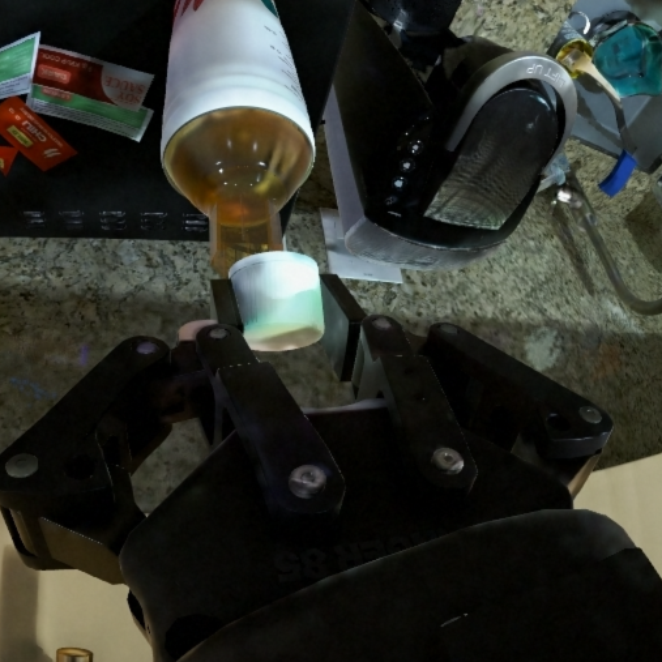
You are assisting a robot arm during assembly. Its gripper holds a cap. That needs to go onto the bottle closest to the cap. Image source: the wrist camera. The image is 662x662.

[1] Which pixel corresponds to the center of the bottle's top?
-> [247, 262]

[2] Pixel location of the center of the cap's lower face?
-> [273, 271]

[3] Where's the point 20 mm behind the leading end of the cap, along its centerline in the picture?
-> [276, 325]

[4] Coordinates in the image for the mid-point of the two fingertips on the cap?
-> [271, 301]

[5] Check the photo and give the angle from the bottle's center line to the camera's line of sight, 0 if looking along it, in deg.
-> 56.2°

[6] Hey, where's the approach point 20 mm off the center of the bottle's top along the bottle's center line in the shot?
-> [250, 312]

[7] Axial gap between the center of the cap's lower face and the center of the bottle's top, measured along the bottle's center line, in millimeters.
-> 4.7 mm

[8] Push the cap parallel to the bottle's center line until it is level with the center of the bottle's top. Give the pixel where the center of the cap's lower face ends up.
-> [272, 260]

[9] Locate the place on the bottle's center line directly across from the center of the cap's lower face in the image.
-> [247, 273]

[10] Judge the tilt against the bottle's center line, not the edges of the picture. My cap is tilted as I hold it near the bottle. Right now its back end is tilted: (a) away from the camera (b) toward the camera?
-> a
